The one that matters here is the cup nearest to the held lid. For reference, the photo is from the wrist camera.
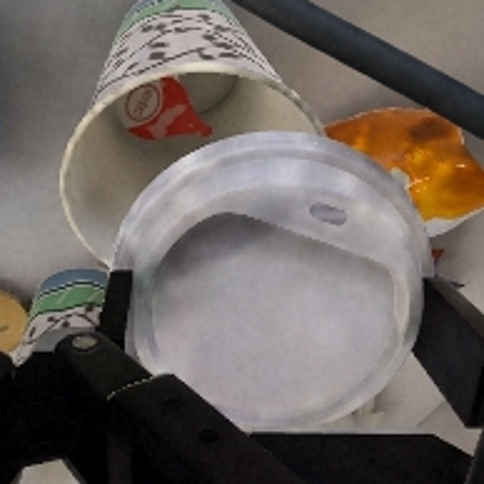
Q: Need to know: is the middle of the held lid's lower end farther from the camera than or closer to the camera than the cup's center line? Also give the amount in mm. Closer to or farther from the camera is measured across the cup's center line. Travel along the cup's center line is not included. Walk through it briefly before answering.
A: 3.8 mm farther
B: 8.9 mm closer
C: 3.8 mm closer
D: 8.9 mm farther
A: Leading end at [268, 290], cup at [197, 194]
Gap along the axis ≈ 40.0 mm
Pushed straight on, it lands at [248, 206]
Its miss has a component of 21.4 px farther from the camera
Scale that way ≈ 2.41 px/mm
Offset = 21.4 / 2.41 = 8.9 mm
Answer: D

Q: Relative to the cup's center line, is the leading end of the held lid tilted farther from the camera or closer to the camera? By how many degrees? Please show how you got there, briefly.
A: Leading end at [268, 290]
10 mm back along its center line: [272, 307]
If it were straight, that would be at [274, 316]
The difference has a component of 7.6 px closer to the camera
At about 2.44 px/mm, that's 7.6 / 2.44 = 3.1 mm
Its back end leans asin(3.1 / 10) = 18° that way, so its leading end points farther from the camera
Answer: Farther, 18°

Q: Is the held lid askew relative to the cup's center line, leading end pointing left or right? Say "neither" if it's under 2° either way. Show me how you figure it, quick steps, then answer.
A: Leading end at [268, 290]
10 mm back along its center line: [272, 307]
If it were straight, that would be at [274, 316]
The difference has a component of 0.9 px left
At about 3.69 px/mm, that's 0.9 / 3.69 = 0.2 mm
Its back end leans asin(0.2 / 10) = 1° that way, so its leading end points right
Answer: neither
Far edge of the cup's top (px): [218, 288]
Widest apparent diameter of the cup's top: 273 px
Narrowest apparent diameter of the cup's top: 222 px
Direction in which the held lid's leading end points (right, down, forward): [0.03, -0.42, 0.91]
